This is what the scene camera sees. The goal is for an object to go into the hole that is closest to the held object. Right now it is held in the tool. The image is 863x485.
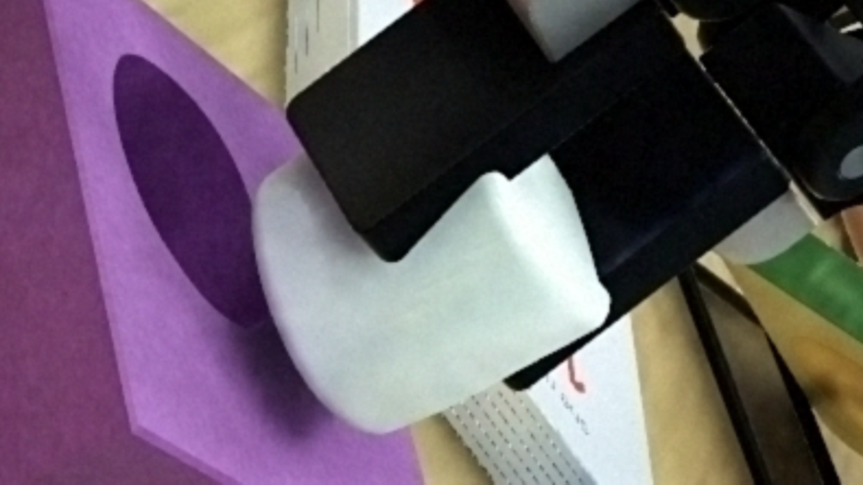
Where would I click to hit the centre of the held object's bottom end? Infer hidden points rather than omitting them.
x=307, y=314

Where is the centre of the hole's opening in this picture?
x=193, y=189

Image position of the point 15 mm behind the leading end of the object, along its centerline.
x=430, y=255

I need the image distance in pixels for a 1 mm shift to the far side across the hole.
3.3

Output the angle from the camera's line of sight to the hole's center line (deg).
69

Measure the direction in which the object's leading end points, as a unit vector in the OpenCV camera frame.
[-0.87, 0.44, 0.24]

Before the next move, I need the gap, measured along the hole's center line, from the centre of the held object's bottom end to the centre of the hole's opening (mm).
6.1

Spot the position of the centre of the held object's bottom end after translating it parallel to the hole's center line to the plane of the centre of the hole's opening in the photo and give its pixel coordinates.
x=258, y=337

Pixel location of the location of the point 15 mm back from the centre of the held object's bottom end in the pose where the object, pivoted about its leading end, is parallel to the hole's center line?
x=430, y=255

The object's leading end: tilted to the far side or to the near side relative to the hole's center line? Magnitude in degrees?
1° to the near side

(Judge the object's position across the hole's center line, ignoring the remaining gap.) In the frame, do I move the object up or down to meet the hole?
up

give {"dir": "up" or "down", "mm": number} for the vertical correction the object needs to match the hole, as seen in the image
{"dir": "up", "mm": 17.3}

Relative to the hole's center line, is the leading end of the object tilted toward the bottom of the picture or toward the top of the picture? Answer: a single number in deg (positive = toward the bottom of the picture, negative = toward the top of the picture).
0

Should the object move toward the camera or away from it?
away
